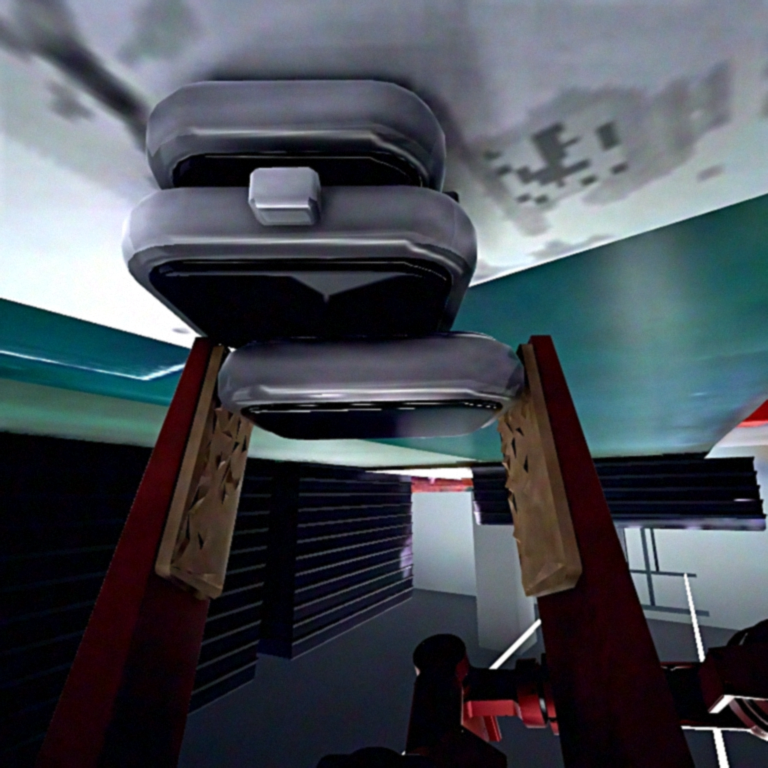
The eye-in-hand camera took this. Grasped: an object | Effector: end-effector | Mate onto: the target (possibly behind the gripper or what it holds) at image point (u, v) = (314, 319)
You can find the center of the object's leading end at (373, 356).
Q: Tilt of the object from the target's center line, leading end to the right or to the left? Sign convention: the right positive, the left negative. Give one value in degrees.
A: 0
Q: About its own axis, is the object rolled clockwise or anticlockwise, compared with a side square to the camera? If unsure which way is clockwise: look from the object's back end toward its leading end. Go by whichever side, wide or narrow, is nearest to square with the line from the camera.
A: anticlockwise
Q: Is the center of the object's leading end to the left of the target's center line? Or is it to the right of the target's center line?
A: right
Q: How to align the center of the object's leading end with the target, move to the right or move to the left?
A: left
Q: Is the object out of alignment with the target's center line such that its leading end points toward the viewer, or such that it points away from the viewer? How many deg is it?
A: 1° away
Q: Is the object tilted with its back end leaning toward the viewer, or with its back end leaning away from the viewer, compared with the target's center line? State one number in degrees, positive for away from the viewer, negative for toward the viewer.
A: -1
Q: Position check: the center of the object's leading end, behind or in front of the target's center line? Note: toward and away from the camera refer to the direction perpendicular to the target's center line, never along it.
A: behind
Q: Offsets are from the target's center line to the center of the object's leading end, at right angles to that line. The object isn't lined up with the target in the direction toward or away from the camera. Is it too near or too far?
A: Too far
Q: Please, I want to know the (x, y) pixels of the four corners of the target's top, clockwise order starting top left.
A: (121, 265), (463, 262), (433, 351), (222, 353)
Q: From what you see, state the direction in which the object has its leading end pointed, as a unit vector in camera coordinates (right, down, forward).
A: [-0.02, -0.97, 0.25]
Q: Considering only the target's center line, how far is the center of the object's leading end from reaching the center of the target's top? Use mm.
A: 2.3 mm
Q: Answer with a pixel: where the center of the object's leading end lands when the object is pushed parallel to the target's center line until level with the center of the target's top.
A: (373, 345)
